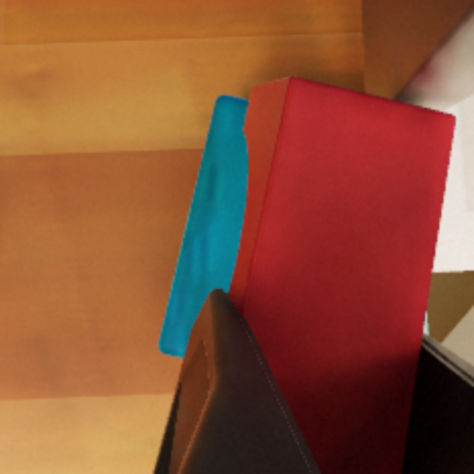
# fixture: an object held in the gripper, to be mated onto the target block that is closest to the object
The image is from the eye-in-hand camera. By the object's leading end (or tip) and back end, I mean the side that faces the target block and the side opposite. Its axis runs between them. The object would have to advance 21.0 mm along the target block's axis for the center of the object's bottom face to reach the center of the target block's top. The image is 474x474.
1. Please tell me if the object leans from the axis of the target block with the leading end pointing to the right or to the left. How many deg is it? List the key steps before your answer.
Leading end at (292,255)
20 mm back along its center line: (324,277)
If it were straight, that would be at (288,273)
The difference has a component of 35.9 px to the right
At about 6.08 px/mm, that's 35.9 / 6.08 = 5.9 mm
Its back end leans asin(5.9 / 20) = 17° that way, so its leading end points to the left
Answer: Left, 17 deg
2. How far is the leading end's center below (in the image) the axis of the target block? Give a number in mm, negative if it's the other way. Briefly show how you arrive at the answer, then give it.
Leading end at (292,255), target block at (251,233)
Gap along the axis ≈ 21.0 mm
Pushed straight on, it lands at (295,241)
Its miss has a component of 7.5 px toward the bottom of the picture
Scale that way ≈ 4.74 px/mm
Offset = 7.5 / 4.74 = 1.6 mm
Answer: 1.6
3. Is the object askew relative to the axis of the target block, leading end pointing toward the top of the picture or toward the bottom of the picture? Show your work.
Leading end at (292,255)
20 mm back along its center line: (324,277)
If it were straight, that would be at (288,273)
The difference has a component of 4.1 px toward the bottom of the picture
At about 6.42 px/mm, that's 4.1 / 6.42 = 0.6 mm
Its back end leans asin(0.6 / 20) = 2° that way, so its leading end points toward the top of the picture
Answer: Up
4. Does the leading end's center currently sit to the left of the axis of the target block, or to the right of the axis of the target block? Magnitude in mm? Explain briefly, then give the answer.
Leading end at (292,255), target block at (251,233)
Gap along the axis ≈ 21.0 mm
Pushed straight on, it lands at (295,241)
Its miss has a component of 43.5 px to the right
Scale that way ≈ 4.54 px/mm
Offset = 43.5 / 4.54 = 9.6 mm
Answer: Right, 9.6 mm
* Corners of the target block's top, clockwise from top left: (215,93), (342,120), (290,385), (154,354)
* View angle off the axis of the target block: 8 deg
